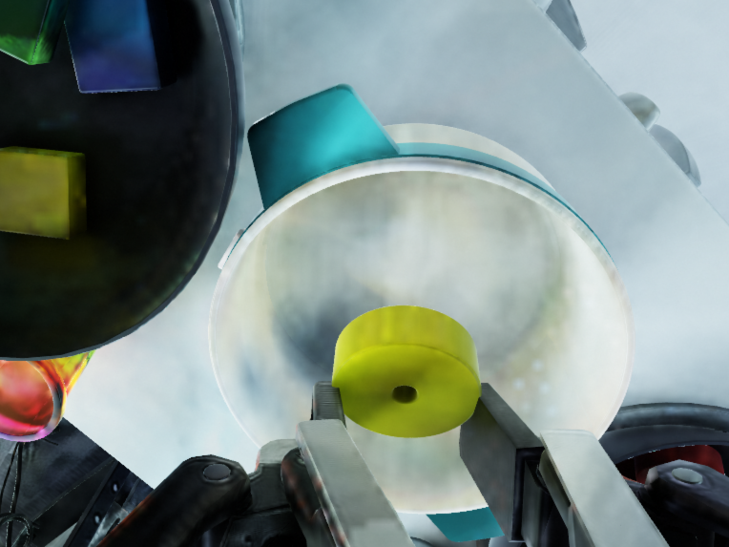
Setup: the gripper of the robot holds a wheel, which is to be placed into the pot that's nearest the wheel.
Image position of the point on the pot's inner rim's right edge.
(625, 367)
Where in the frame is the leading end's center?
(404, 354)
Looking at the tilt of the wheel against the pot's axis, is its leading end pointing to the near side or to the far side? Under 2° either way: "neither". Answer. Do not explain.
Near side
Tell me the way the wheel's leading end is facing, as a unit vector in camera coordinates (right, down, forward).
[0.15, -0.62, 0.77]
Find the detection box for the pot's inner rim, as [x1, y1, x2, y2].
[215, 172, 626, 509]
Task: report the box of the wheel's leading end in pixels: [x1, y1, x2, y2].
[335, 303, 476, 399]
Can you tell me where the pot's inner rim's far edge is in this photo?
(409, 509)
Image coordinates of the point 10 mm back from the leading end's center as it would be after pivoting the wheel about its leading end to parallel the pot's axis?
(404, 377)
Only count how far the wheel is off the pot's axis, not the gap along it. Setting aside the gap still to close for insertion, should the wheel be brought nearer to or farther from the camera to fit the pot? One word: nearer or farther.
farther
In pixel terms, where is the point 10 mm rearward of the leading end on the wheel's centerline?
(404, 384)
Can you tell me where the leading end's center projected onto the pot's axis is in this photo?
(408, 395)
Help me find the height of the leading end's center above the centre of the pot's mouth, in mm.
15.5
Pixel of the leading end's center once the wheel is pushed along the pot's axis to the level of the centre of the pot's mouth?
(404, 324)
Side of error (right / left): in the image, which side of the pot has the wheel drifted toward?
Left
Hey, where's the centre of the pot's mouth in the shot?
(408, 362)
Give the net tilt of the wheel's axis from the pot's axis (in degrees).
13.4
